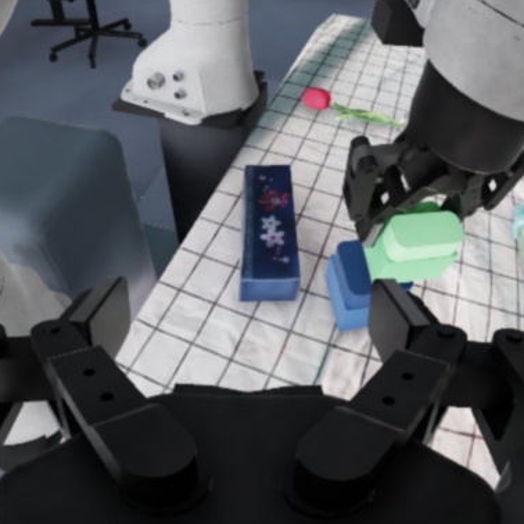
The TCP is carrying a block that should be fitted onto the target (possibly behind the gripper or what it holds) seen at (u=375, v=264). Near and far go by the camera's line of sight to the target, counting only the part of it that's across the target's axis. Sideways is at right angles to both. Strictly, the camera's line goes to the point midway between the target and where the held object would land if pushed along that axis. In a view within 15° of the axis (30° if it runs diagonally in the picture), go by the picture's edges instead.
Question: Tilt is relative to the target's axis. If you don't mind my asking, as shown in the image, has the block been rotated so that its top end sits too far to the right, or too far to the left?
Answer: Its top end sits 7° too far to the right.

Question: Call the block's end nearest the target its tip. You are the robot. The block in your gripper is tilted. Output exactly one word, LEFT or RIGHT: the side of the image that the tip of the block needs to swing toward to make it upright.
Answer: RIGHT

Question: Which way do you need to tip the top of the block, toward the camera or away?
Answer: away

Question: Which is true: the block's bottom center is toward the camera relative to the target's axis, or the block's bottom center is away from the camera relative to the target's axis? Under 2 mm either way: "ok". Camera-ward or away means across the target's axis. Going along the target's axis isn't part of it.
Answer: Away

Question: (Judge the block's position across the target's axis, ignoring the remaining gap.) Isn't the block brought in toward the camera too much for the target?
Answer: No

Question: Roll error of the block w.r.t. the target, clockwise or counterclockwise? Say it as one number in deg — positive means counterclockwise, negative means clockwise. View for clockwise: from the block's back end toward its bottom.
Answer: -1
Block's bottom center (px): [398, 249]
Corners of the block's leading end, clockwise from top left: [356, 221], [419, 216], [439, 277], [372, 286]
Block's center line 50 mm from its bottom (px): [419, 216]
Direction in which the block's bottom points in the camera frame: [0.00, 0.61, 0.79]
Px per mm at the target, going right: 1.1
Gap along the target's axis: 19 mm
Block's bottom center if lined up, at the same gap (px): [380, 250]
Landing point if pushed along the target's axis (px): [392, 262]
